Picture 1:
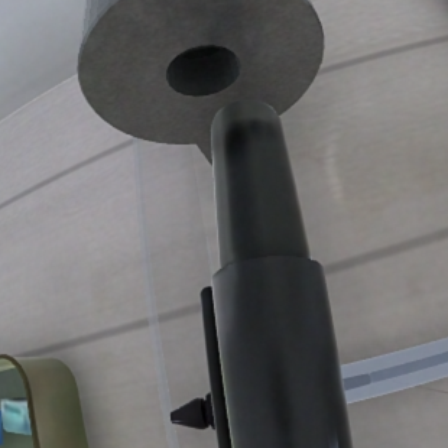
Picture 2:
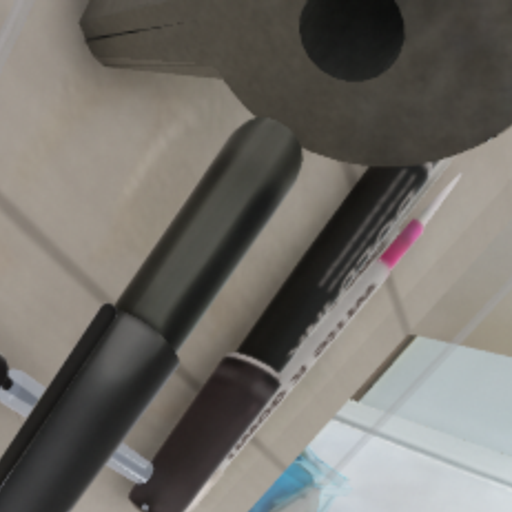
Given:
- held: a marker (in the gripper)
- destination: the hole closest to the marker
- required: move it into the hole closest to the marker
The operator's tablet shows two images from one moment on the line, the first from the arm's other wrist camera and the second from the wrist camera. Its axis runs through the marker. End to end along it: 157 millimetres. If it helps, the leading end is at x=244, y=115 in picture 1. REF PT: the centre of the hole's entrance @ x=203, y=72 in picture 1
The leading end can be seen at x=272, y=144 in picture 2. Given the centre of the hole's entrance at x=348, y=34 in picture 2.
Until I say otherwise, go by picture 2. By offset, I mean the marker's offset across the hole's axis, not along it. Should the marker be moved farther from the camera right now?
No
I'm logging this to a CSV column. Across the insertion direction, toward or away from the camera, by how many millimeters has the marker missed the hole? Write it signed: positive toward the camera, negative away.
-7.2
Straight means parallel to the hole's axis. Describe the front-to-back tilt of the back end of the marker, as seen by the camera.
Leaning toward the camera
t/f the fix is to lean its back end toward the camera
false
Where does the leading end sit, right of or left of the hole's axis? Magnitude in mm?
Left, 0.1 mm
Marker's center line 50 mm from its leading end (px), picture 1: x=284, y=394
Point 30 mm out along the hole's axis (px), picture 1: x=228, y=207
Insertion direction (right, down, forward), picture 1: [-0.21, -0.92, 0.32]
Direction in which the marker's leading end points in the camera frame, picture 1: [-0.14, -0.92, 0.36]
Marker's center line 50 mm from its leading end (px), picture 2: x=75, y=430
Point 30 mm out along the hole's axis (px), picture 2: x=191, y=264
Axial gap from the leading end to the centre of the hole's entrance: 9.6 mm
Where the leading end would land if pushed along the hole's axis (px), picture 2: x=322, y=71
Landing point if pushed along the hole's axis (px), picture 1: x=236, y=80
